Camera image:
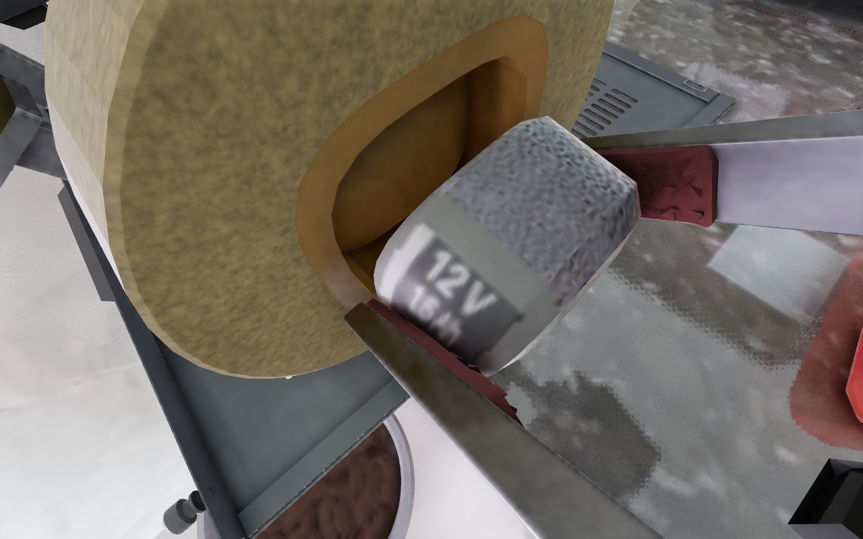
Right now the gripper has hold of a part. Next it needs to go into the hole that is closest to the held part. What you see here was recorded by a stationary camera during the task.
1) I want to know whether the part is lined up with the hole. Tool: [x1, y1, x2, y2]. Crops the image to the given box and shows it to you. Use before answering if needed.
[250, 0, 670, 420]
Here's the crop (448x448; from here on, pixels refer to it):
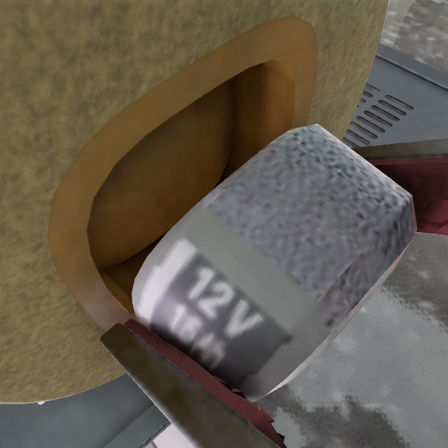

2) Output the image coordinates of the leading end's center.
[217, 235]

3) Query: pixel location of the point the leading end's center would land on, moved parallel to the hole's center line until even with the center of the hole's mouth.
[202, 222]

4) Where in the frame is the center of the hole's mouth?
[205, 207]

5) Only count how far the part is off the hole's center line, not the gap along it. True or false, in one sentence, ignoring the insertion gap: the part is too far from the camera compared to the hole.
True, it is too far from the camera.

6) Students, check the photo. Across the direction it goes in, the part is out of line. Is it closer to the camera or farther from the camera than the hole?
Farther

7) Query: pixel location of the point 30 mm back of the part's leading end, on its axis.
[319, 327]

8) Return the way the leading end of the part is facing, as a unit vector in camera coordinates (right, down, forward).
[-0.71, -0.68, 0.19]

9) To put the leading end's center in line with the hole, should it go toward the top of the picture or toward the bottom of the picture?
Up

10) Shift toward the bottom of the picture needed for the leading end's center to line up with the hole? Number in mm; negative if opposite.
-2.9

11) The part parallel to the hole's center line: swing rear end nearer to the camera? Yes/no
Yes

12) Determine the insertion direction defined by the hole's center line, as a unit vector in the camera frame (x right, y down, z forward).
[-0.68, -0.63, 0.38]

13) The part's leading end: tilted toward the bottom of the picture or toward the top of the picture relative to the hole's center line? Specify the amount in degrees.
Up, 3°

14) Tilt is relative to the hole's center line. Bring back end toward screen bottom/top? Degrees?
Toward screen top, 3°
